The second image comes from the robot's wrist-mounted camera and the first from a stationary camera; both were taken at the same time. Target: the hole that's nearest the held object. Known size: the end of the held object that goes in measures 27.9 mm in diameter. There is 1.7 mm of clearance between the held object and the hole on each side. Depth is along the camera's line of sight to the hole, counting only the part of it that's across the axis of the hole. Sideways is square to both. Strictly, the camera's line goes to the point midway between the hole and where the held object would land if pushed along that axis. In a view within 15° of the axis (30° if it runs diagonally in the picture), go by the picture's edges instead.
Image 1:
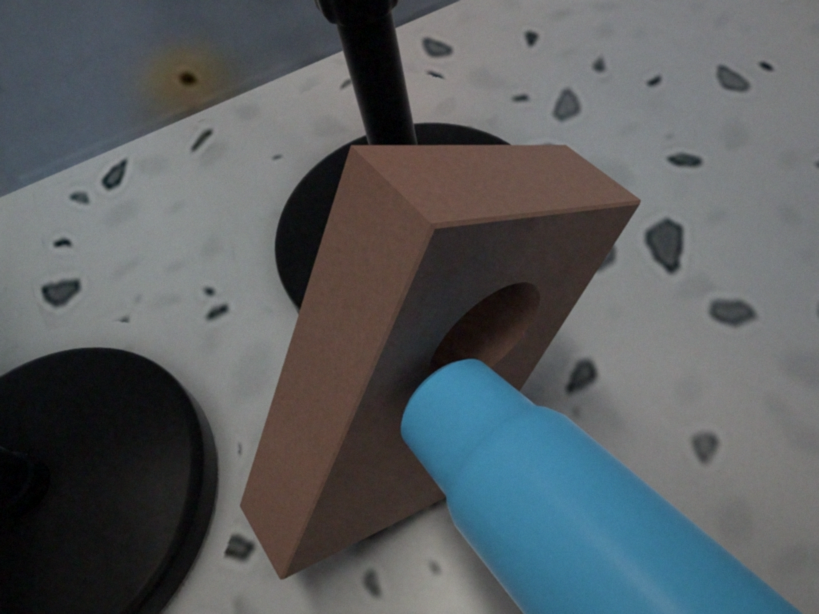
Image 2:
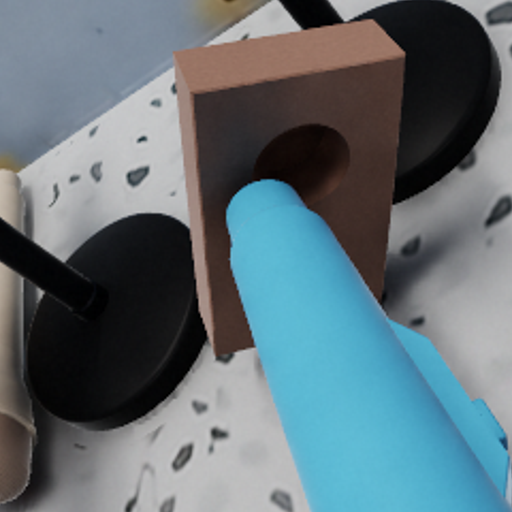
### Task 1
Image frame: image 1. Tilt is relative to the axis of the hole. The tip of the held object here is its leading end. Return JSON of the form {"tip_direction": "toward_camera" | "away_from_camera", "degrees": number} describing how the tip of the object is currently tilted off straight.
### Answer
{"tip_direction": "away_from_camera", "degrees": 7.5}
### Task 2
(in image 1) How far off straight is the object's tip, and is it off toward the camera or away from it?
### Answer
7.5°, away from the camera
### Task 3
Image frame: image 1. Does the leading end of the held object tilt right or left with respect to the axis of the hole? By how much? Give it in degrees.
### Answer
Left, 4.2°
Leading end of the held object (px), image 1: (441,399)
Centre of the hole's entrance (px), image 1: (485,338)
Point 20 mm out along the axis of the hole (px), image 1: (548,403)
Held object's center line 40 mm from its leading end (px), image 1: (586,548)
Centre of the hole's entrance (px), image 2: (302,168)
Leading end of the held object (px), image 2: (262,210)
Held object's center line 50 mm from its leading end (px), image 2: (312,314)
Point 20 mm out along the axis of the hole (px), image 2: (325,208)
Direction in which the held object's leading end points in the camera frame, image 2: [-0.24, -0.35, 0.90]
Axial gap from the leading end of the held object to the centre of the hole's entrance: 6.0 mm
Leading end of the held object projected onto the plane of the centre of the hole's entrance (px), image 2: (256,198)
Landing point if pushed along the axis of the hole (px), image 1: (424,378)
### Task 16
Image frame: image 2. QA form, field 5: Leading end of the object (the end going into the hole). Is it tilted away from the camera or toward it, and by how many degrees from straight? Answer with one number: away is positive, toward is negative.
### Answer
8.6°
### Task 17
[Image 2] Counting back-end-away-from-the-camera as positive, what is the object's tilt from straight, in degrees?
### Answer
-8.6 degrees
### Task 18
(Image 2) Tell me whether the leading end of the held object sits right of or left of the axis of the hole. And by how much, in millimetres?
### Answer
Left, 16.4 mm
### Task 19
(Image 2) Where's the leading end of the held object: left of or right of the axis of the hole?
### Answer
Left
